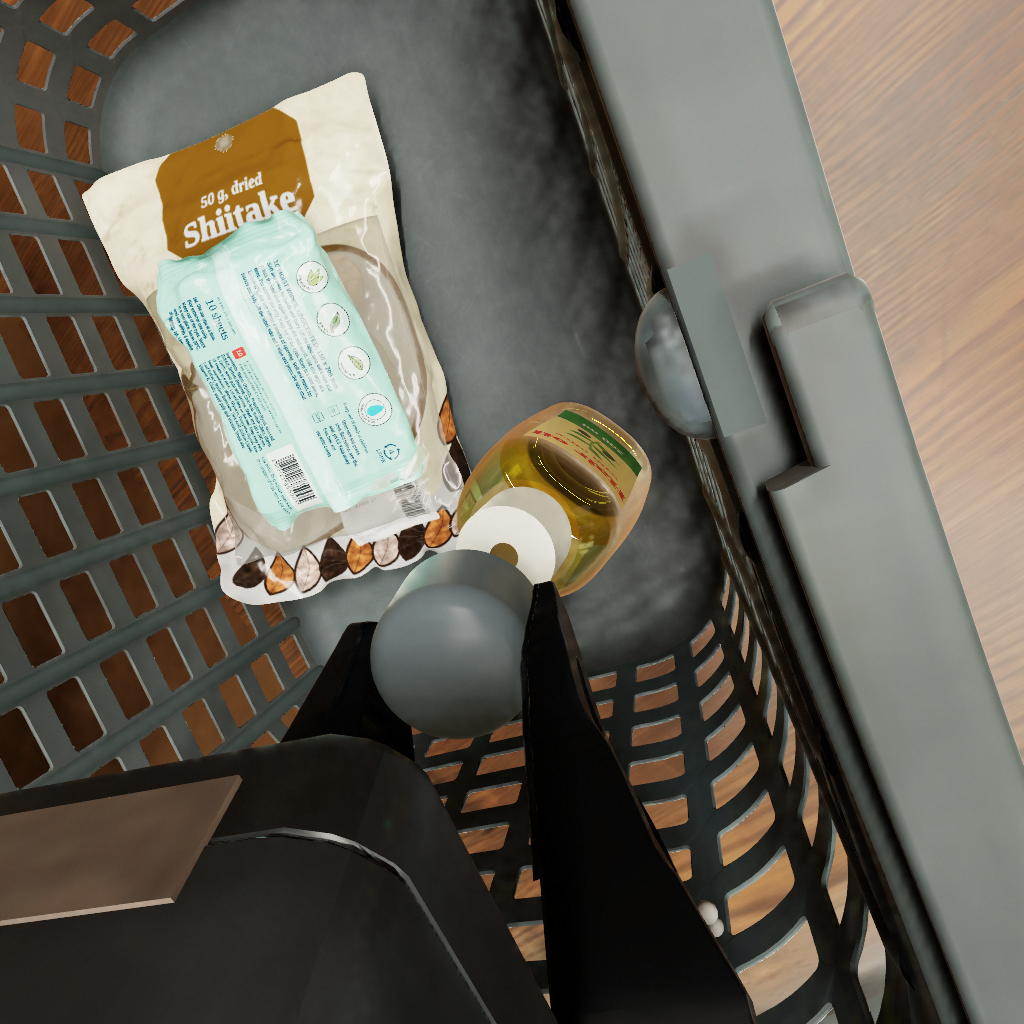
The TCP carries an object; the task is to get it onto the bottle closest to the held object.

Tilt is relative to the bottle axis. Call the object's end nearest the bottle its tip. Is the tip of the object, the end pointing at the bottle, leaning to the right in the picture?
No
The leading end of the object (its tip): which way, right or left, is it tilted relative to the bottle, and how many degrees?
Left, 8.7°
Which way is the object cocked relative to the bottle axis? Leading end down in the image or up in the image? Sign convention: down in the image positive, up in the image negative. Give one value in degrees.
-1.2
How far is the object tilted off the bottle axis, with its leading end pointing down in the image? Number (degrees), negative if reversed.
-1.2
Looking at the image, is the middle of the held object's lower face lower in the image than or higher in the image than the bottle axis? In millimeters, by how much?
4 mm lower
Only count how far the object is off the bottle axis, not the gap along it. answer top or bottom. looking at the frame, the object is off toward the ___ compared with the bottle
bottom
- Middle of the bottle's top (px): (503, 557)
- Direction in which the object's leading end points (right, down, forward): [0.11, -0.27, 0.96]
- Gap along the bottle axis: 33 mm
